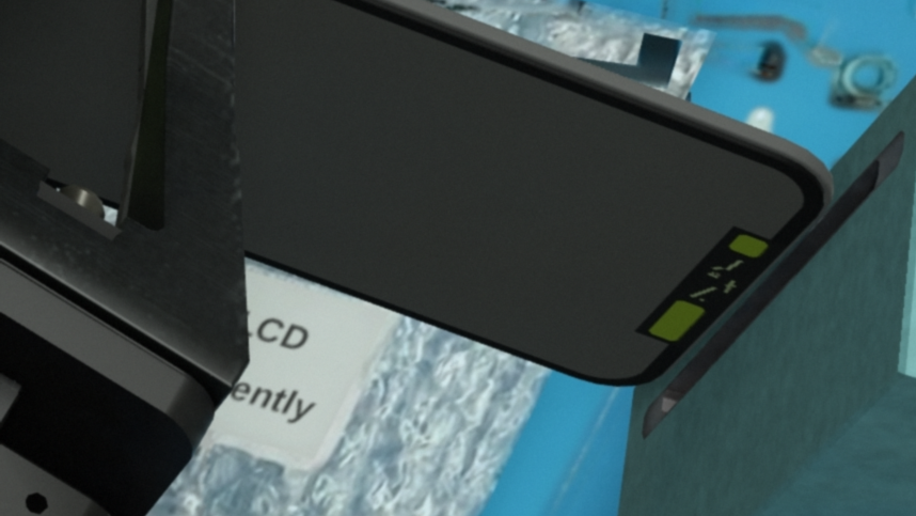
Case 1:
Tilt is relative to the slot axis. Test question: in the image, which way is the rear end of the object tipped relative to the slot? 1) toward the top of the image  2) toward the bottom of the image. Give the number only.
1
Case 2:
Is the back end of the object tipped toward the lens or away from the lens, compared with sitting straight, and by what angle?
Away from the lens, 2°
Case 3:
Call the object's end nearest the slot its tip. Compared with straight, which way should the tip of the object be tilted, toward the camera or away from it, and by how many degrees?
Away from the camera, 2°
